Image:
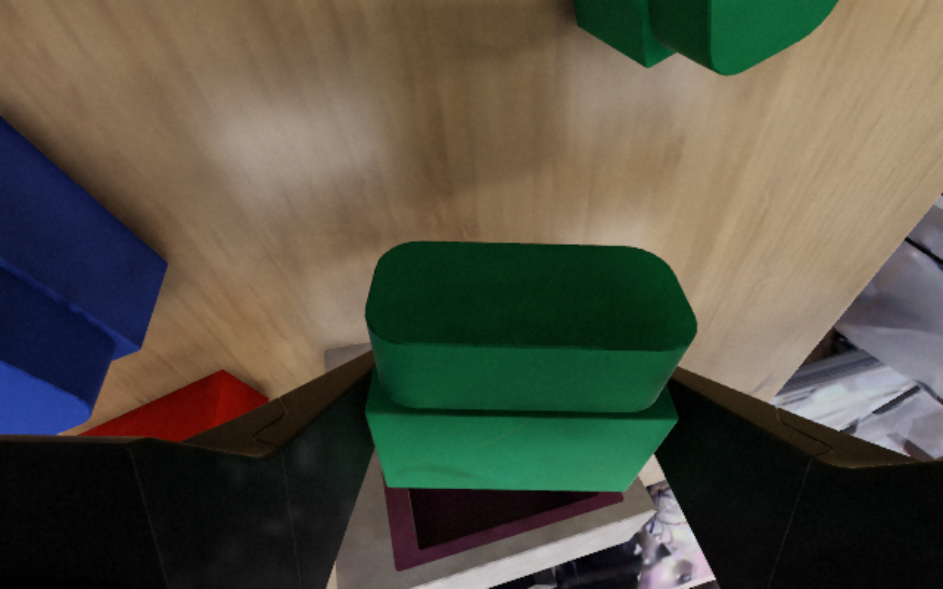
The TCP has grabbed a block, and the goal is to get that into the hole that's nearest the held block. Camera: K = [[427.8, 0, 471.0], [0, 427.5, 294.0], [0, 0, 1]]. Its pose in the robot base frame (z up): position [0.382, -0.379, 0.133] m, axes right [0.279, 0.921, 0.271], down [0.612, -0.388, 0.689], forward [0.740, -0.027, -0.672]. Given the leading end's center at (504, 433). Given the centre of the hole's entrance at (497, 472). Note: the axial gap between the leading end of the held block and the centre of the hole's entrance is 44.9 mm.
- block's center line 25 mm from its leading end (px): (512, 385)
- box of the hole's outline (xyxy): [400, 411, 599, 550]
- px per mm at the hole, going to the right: 2.7
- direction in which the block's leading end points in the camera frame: [-0.02, 0.71, 0.71]
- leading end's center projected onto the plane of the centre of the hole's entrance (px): (494, 492)
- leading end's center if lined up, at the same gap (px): (507, 411)

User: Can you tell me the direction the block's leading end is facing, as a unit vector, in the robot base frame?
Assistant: [0.95, -0.31, 0.00]

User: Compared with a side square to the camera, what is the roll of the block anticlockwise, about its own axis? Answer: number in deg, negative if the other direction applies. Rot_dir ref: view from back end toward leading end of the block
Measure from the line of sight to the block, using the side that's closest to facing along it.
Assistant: 11

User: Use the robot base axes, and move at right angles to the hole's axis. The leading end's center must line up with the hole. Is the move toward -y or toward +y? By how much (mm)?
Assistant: 3 mm +y

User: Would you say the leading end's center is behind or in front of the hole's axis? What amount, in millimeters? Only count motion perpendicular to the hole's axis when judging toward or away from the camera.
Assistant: 7 mm in front

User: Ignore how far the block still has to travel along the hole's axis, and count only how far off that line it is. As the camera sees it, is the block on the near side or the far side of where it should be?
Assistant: the near side

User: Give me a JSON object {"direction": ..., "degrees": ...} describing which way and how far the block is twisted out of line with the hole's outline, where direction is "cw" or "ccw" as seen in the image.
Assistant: {"direction": "cw", "degrees": 16}
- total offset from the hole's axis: 7 mm
